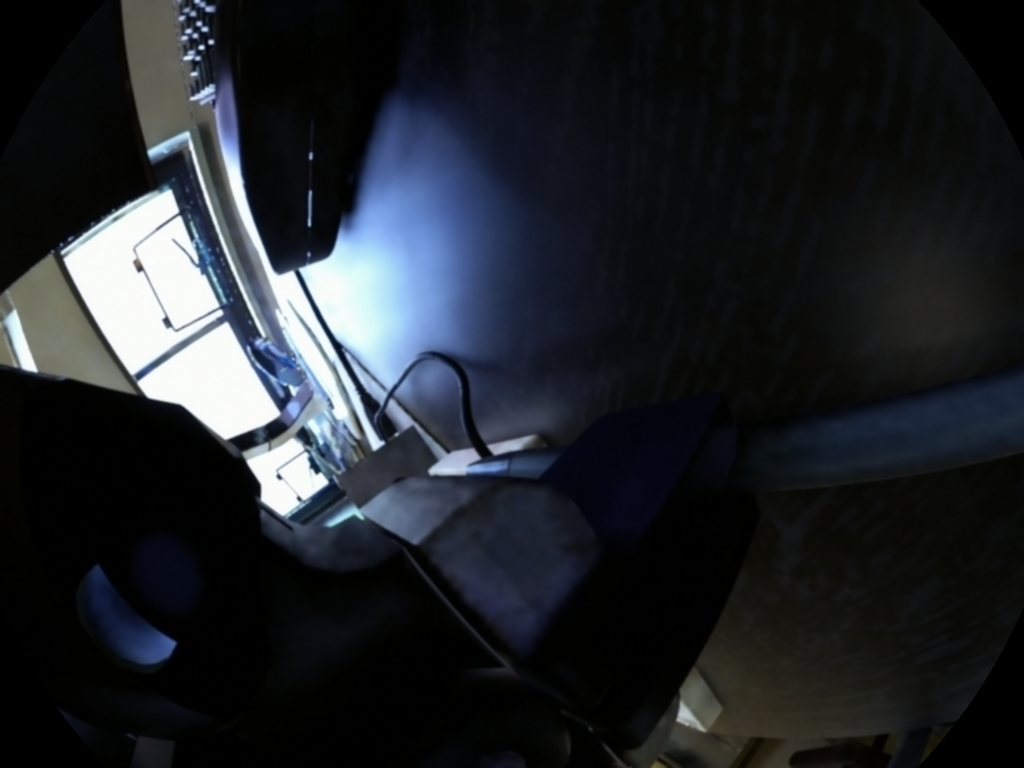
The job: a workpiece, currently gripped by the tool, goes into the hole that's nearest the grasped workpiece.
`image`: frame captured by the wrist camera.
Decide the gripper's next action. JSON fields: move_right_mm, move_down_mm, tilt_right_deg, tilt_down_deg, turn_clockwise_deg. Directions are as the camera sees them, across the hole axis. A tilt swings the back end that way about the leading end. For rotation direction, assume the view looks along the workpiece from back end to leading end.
{"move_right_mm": 0.2, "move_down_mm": 0.5, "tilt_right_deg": -14, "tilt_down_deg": -3, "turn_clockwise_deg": 0}
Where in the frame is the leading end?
[472, 471]
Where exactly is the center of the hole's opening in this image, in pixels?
[402, 487]
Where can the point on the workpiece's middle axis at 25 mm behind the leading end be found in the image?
[536, 470]
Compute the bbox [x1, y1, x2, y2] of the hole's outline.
[392, 476, 412, 497]
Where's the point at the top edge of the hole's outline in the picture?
[402, 476]
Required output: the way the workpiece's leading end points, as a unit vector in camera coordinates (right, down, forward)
[-0.60, 0.19, 0.78]
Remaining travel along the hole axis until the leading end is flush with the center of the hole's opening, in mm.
Hard to tell from nearly end-on: probably 131 to 156 mm. A side view would settle it.
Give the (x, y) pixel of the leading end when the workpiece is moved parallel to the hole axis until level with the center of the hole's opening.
[402, 486]
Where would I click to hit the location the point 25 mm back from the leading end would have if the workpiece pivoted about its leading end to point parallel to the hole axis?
[510, 461]
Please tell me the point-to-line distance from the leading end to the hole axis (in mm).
0.5
